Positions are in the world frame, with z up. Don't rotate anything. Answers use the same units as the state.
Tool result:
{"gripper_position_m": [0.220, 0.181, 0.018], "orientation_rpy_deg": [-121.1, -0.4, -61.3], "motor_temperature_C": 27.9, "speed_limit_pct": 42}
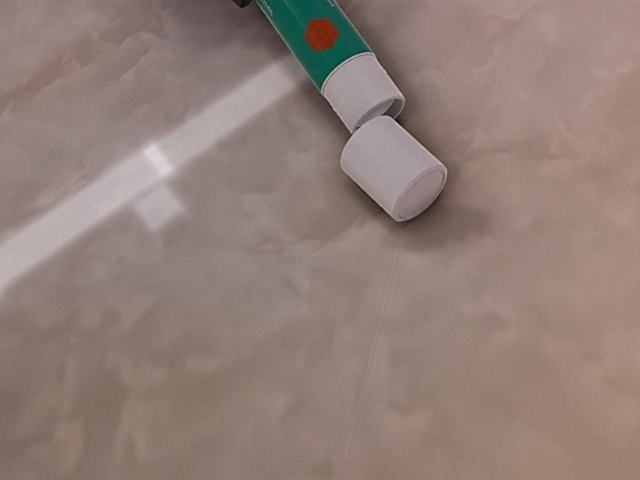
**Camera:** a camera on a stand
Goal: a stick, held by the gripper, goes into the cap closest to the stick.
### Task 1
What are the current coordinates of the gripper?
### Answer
[0.220, 0.181, 0.018]
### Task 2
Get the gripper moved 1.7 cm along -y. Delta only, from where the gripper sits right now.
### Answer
[0.000, -0.017, 0.000]
